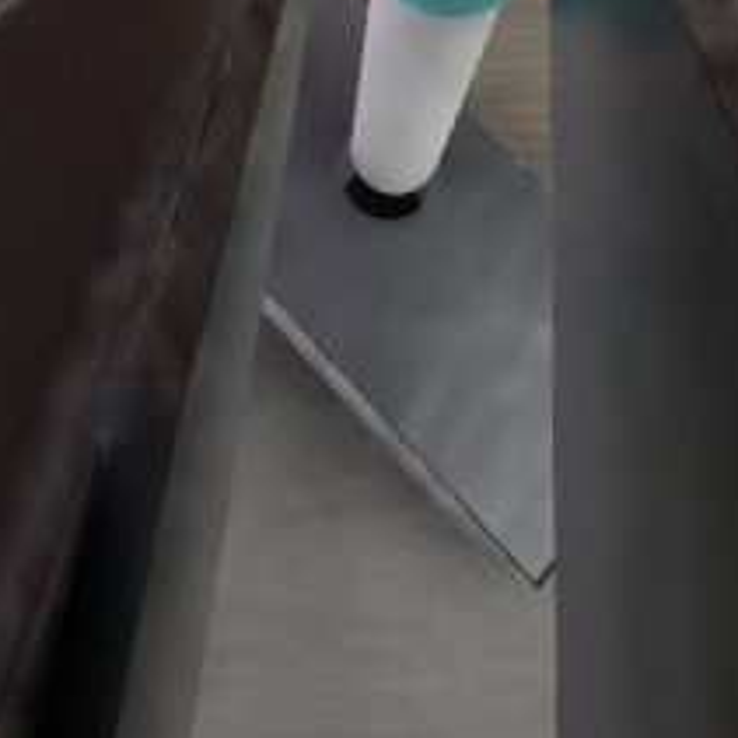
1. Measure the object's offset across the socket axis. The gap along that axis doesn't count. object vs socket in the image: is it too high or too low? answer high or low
high
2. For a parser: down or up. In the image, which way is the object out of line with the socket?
up
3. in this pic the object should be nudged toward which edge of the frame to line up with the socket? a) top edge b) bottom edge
b
